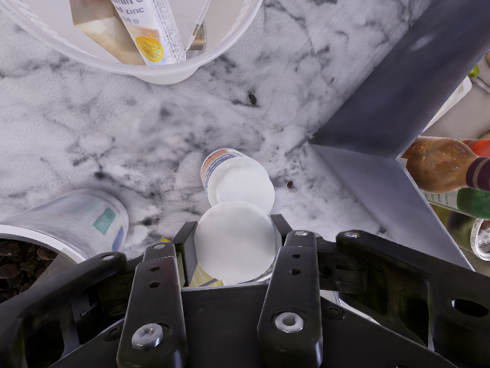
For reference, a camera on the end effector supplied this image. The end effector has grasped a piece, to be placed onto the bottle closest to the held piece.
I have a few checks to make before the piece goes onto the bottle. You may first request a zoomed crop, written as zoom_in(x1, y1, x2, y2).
zoom_in(130, 150, 300, 320)
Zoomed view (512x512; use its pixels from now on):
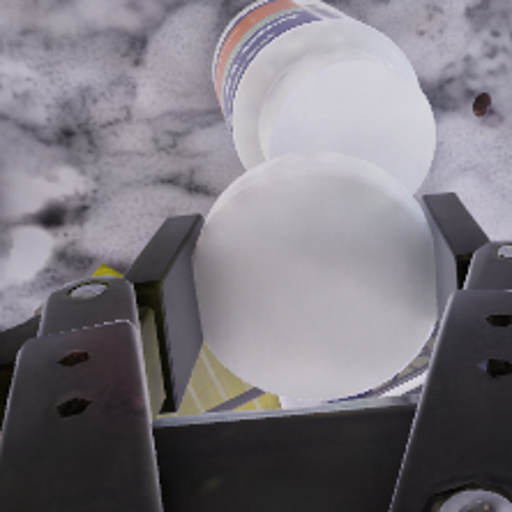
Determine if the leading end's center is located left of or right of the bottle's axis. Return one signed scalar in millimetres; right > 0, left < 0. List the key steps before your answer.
Leading end at (317, 263), bottle at (355, 146)
Gap along the axis ≈ 29.4 mm
Pushed straight on, it lands at (290, 206)
Its miss has a component of 65.5 px left
Scale that way ≈ 4.18 px/mm
Offset = 65.5 / 4.18 = 15.7 mm
So: -15.7
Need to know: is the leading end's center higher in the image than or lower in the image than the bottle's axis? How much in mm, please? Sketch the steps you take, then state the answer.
Leading end at (317, 263), bottle at (355, 146)
Gap along the axis ≈ 29.4 mm
Pushed straight on, it lands at (290, 206)
Its miss has a component of 54.5 px down in the image
Scale that way ≈ 4.03 px/mm
Offset = 54.5 / 4.03 = 13.5 mm
So: 13.5 mm lower
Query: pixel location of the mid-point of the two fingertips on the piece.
(316, 248)
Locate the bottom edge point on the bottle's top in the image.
(354, 227)
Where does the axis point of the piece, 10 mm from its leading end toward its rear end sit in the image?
(316, 289)
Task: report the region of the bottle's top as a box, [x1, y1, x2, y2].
[268, 60, 436, 227]
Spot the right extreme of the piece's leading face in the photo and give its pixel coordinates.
(435, 262)
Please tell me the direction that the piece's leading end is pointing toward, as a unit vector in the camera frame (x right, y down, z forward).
[-0.02, -0.25, 0.97]
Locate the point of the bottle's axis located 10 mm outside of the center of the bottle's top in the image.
(367, 159)
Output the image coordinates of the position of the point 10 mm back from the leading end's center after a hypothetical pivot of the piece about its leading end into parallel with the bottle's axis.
(328, 288)
